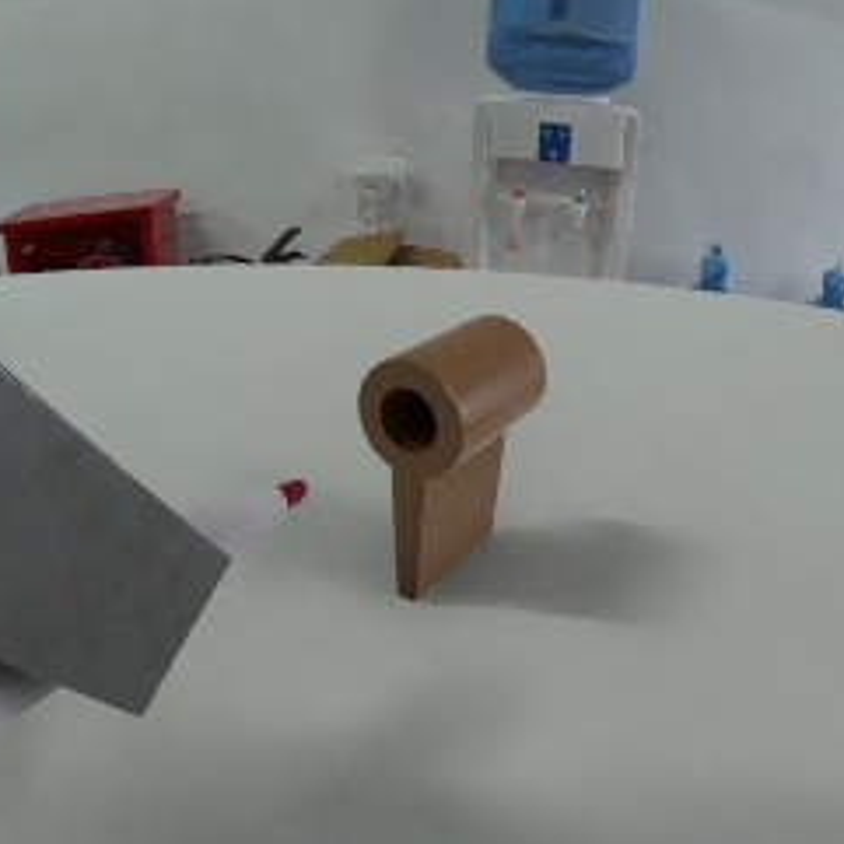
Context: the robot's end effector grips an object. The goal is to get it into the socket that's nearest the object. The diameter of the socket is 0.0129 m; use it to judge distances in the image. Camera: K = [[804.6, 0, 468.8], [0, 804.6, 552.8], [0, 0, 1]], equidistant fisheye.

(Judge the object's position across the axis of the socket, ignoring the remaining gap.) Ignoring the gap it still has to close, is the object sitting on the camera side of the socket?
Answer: No
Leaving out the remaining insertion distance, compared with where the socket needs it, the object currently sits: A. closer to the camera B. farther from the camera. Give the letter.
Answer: B
